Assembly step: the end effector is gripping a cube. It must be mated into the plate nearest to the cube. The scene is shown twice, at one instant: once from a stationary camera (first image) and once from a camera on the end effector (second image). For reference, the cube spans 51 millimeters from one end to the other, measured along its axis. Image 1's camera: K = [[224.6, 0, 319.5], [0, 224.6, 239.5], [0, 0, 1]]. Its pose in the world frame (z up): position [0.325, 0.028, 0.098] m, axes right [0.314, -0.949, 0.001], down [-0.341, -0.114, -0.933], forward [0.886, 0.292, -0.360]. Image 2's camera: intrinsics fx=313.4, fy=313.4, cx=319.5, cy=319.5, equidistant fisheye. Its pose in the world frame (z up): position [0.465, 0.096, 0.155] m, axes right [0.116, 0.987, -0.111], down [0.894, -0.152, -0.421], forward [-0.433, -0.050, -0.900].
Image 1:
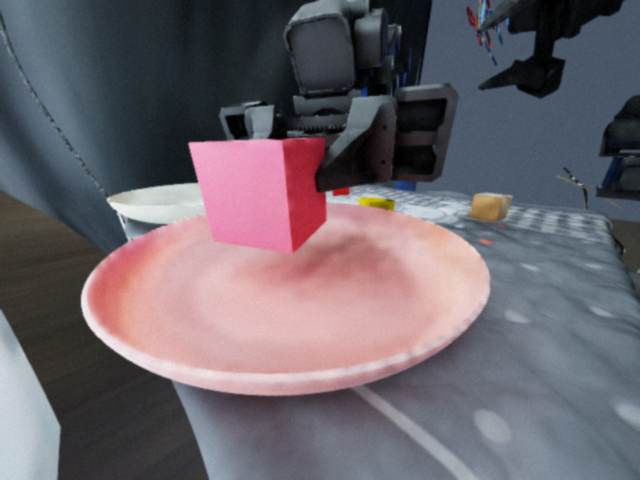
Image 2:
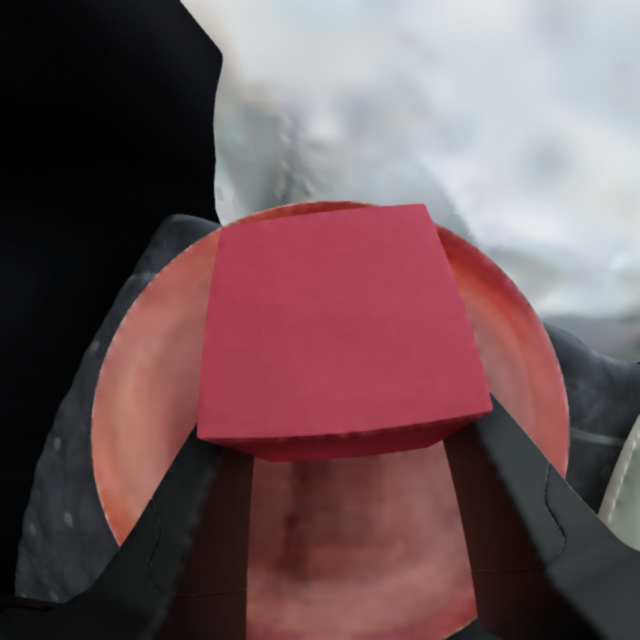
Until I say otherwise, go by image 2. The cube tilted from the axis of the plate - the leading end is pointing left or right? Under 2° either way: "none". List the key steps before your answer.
Leading end at (342, 383)
50 mm back along its center line: (331, 301)
If it were straight, that would be at (331, 318)
The difference has a component of 0.9 px right
At about 5.42 px/mm, that's 0.9 / 5.42 = 0.2 mm
Its rear end leans asin(0.2 / 50) = 0° that way
Answer: none

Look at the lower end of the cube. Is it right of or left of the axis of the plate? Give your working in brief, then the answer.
Leading end at (342, 383), plate at (309, 414)
Gap along the axis ≈ 3.5 mm
Pushed straight in, it lands at (343, 385)
Its miss has a component of 34.2 px right
Scale that way ≈ 2.95 px/mm
Offset = 34.2 / 2.95 = 11.6 mm
Answer: right

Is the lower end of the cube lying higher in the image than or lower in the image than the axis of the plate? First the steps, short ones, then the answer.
Leading end at (342, 383), plate at (309, 414)
Gap along the axis ≈ 3.5 mm
Pushed straight in, it lands at (343, 385)
Its miss has a component of 28.8 px up in the image
Scale that way ≈ 2.88 px/mm
Offset = 28.8 / 2.88 = 10.0 mm
Answer: higher

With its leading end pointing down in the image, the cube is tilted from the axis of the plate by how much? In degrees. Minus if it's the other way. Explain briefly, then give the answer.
Leading end at (342, 383)
50 mm back along its center line: (331, 301)
If it were straight, that would be at (331, 318)
The difference has a component of 17.4 px up in the image
At about 4.84 px/mm, that's 17.4 / 4.84 = 3.6 mm
Its rear end leans asin(3.6 / 50) = 4° that way, so its leading end points down in the image
Answer: +4
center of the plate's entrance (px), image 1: (299, 233)
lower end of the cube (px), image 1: (275, 230)
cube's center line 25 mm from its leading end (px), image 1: (270, 189)
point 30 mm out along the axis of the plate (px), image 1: (298, 185)
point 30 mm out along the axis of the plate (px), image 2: (291, 398)
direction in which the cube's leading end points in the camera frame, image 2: [0.11, 0.49, 0.87]
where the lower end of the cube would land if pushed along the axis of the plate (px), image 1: (275, 235)

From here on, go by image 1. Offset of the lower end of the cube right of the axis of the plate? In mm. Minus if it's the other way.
-15.2

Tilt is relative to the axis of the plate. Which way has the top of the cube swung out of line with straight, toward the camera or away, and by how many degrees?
Toward the camera, 3°
